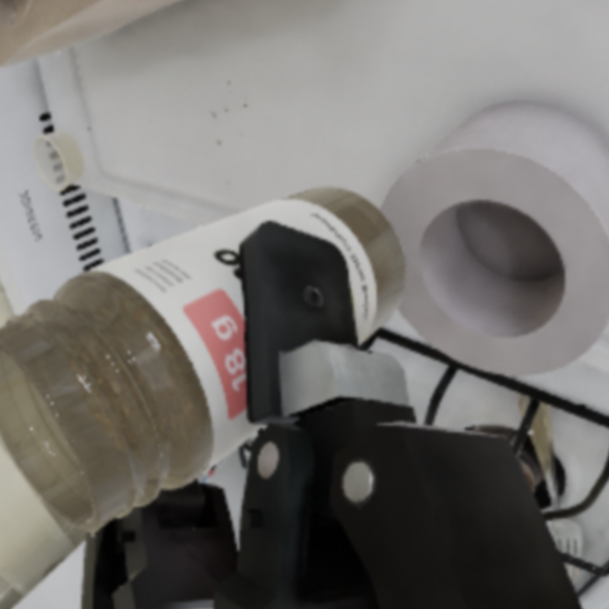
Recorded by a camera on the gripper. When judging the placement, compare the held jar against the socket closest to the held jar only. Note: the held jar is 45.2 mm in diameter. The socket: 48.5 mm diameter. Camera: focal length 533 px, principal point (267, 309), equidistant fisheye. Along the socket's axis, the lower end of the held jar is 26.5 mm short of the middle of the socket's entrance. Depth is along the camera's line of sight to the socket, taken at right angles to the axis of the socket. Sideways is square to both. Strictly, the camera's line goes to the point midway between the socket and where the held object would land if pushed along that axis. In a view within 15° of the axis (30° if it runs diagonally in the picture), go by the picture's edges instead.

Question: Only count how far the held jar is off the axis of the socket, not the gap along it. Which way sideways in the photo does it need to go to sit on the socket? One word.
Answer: right
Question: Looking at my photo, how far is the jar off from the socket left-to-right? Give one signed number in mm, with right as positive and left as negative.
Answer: -37.4 mm
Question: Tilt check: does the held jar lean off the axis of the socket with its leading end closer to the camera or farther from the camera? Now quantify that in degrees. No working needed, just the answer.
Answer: Farther, 10 deg
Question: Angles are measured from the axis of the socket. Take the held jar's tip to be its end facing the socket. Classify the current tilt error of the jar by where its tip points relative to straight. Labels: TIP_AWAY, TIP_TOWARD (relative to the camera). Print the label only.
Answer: TIP_AWAY
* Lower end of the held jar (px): (339, 260)
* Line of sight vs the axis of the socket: 35 deg
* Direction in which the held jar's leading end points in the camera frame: [0.61, -0.36, 0.70]
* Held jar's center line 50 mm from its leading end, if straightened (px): (231, 363)
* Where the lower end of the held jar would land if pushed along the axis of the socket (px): (379, 222)
